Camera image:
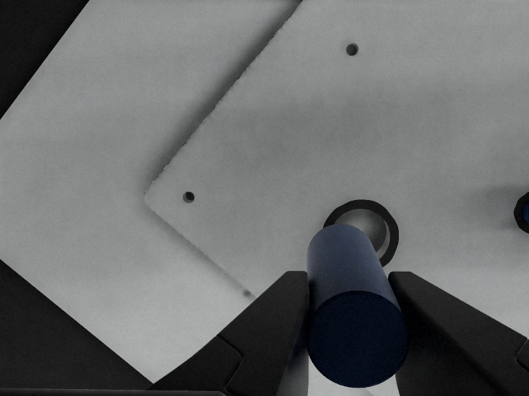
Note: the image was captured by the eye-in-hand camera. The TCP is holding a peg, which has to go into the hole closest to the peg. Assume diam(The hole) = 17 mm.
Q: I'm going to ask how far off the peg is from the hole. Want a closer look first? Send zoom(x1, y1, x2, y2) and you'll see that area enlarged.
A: zoom(180, 120, 450, 390)
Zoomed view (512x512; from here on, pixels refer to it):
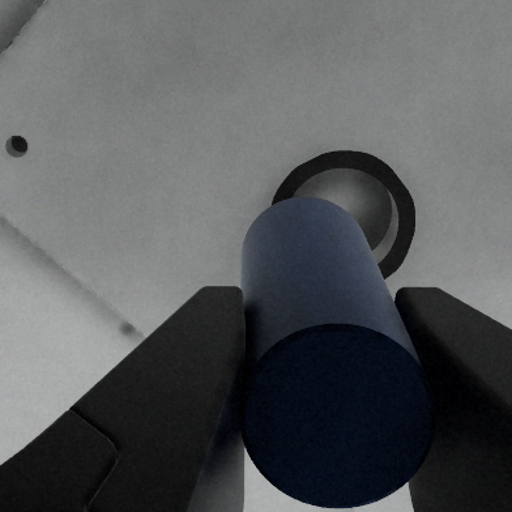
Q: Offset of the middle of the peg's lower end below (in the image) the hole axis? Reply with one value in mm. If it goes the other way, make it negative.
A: -2.2
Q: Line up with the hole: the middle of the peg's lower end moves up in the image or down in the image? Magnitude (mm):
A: down, 2.2 mm
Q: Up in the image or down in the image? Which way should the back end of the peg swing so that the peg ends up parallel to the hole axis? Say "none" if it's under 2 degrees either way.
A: none
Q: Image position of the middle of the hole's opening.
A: (341, 223)
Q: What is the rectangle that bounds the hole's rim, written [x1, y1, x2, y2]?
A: [285, 168, 399, 278]
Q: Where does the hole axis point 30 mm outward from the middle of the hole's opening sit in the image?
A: (366, 282)
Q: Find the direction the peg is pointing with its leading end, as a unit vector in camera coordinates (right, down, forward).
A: [0.08, -0.16, 0.98]
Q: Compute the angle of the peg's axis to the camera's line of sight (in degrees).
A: 15 degrees
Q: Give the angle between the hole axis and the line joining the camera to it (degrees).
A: 15 degrees
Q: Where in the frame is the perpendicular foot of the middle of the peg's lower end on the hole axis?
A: (363, 276)
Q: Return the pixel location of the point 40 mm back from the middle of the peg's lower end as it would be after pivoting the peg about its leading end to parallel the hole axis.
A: (333, 379)
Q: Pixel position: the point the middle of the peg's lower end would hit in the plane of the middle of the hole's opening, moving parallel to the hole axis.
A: (292, 208)
